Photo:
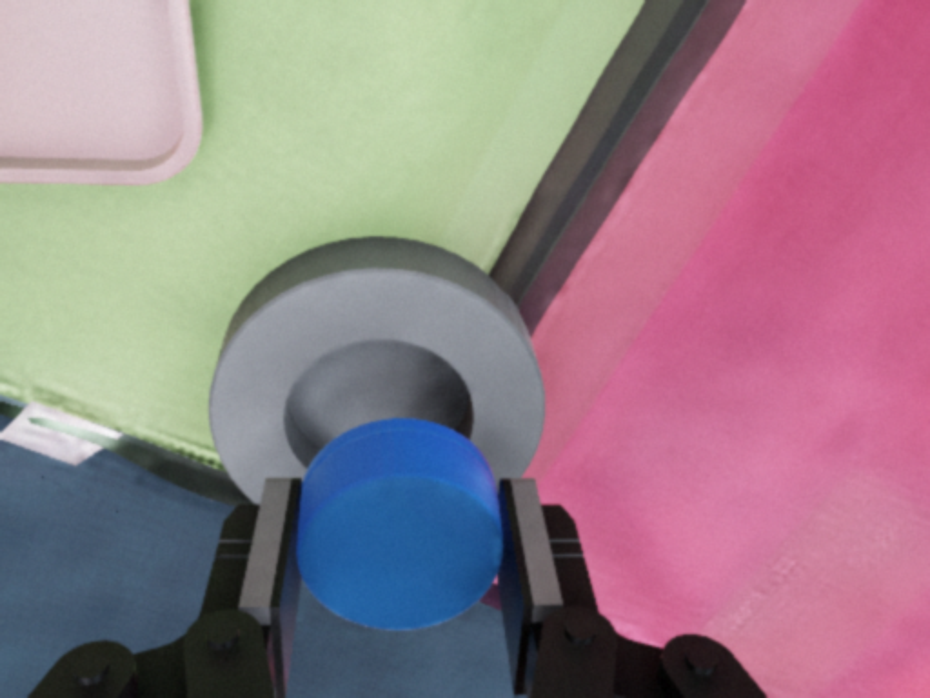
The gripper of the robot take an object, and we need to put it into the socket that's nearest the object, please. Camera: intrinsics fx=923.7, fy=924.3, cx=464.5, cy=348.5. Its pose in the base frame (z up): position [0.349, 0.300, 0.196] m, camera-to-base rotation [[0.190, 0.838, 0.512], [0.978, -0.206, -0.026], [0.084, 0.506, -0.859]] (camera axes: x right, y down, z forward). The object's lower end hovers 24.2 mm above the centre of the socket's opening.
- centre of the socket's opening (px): [379, 421]
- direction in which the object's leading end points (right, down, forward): [-0.08, -0.50, 0.86]
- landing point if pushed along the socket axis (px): [397, 428]
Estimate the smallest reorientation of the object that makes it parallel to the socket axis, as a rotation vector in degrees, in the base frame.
[0, 0, 0]
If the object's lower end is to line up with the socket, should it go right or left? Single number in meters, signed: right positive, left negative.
-0.004
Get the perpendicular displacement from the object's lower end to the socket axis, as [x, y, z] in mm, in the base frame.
[-2.9, -3.4, 0.0]
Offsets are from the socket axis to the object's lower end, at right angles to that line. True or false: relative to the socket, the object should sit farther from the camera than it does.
False
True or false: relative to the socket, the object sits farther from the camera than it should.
True
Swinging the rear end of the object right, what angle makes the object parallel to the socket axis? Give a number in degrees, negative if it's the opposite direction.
0
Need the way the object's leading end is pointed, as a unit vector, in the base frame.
[0.01, 0.00, -1.00]
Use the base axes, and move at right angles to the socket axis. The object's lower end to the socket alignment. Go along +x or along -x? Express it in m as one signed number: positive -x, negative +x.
0.003
